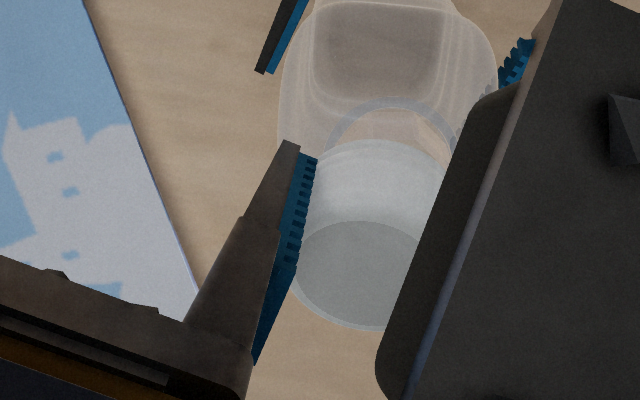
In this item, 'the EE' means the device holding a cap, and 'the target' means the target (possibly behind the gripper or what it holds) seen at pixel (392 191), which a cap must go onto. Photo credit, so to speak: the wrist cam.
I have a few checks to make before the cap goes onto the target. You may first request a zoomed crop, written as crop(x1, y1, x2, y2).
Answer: crop(230, 50, 500, 320)
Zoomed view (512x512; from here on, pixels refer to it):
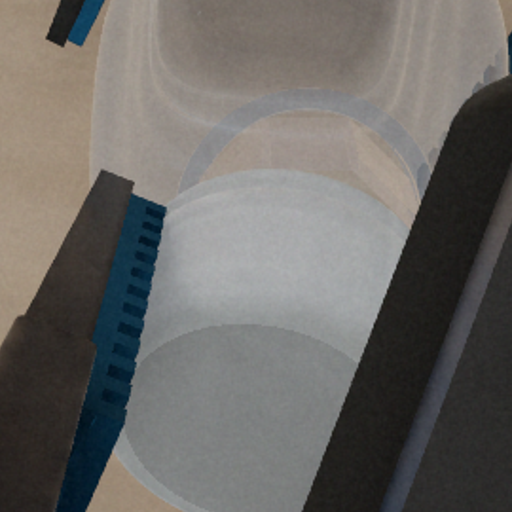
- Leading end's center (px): (283,285)
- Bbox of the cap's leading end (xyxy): [136, 160, 435, 395]
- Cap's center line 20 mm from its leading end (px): (260,416)
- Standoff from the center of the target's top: 1.0 cm
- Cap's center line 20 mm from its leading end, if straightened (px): (288,363)
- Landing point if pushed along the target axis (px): (281,251)
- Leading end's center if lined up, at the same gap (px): (311,303)
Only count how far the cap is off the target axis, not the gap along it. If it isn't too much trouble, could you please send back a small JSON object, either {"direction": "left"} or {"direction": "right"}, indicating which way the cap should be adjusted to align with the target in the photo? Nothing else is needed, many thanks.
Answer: {"direction": "right"}
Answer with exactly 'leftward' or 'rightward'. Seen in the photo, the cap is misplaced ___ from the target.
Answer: leftward
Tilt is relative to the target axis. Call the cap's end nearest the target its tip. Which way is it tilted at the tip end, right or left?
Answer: right
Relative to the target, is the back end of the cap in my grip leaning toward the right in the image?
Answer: No
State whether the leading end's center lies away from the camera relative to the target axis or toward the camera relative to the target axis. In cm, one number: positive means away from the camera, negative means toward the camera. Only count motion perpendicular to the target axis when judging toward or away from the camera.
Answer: -0.2
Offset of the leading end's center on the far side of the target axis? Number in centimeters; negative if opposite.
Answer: -0.2
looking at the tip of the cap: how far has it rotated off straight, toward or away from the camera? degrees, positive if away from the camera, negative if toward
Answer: -17°
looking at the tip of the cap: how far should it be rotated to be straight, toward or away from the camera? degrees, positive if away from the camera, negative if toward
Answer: +17°
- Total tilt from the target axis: 19 degrees
